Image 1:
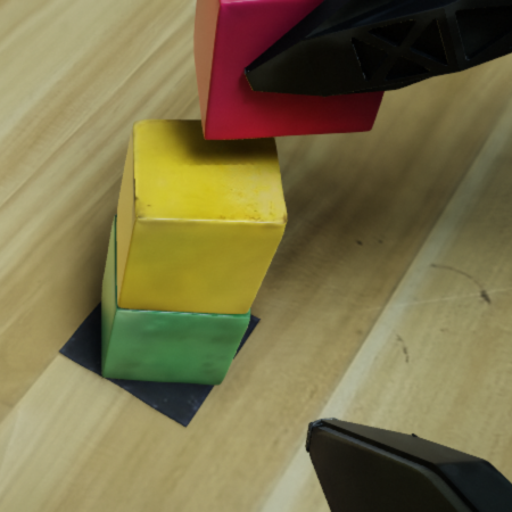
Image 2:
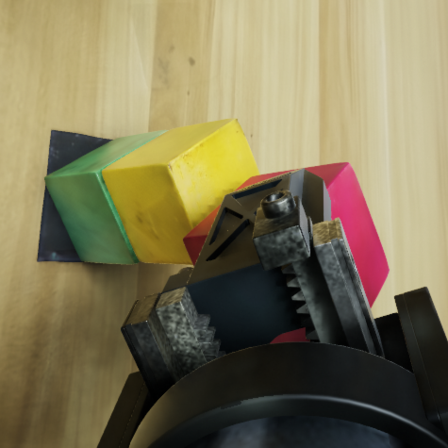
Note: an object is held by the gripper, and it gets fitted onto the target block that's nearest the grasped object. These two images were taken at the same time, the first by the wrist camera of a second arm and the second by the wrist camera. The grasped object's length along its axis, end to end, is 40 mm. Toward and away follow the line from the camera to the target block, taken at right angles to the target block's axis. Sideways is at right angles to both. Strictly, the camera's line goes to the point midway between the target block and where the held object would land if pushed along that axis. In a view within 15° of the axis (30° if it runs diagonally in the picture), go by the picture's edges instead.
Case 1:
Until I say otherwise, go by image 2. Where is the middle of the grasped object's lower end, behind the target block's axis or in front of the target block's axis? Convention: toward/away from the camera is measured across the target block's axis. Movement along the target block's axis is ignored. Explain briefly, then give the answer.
Image 2: leading end at [240, 258], target block at [225, 187]
Image 1: leading end at [275, 86], target block at [206, 167]
Let g be the gap along the axis, d the offset away from image 2's camera, and s the offset downward in image 2
s ≈ 23.0 mm
In image 2 it looks 3.9 mm out along the axis: 0.69 g + 0.72 d - 0.06 s = 3.9
In image 1 it looks 11.0 mm across the axis (right is positive): -0.96 d + 0.26 s = 11.0
Solving: g = 13.1 mm, d = -5.2 mm
Answer: in front
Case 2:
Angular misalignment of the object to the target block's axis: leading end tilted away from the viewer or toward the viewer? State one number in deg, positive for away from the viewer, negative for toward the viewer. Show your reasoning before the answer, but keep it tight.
If it were straight, the object would be seen about 45° from end-on
It's seen about 51° from end-on
Its tail end leans 51 - 45 = 6° away from the viewer, so its leading end points toward the viewer
Answer: -6
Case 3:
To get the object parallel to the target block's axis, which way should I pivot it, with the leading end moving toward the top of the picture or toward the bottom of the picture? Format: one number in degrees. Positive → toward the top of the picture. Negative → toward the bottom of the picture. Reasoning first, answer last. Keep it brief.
Leading end at [240, 258]
10 mm back along its center line: [265, 257]
If it were straight, that would be at [263, 259]
The difference has a component of 1.8 px toward the top of the picture
At about 3.35 px/mm, that's 1.8 / 3.35 = 0.5 mm
Its tail end leans asin(0.5 / 10) = 3° that way, so its leading end points toward the bottom of the picture
Answer: 3
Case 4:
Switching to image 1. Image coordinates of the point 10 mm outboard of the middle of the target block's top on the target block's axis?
[215, 138]
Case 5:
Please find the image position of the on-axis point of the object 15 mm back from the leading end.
[285, 37]
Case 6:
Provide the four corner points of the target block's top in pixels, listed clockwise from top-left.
[130, 116], [272, 119], [292, 224], [135, 218]
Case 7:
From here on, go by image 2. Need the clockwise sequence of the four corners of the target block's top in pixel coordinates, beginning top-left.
[164, 163], [238, 115], [275, 208], [209, 268]
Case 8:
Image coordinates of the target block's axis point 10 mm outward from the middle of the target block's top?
[245, 186]
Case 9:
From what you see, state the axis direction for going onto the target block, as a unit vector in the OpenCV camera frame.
[-0.76, 0.16, 0.63]
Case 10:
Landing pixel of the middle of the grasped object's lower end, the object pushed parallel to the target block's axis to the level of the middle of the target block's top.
[213, 256]
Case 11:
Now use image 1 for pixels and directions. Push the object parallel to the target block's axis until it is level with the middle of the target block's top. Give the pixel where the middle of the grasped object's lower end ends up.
[262, 125]
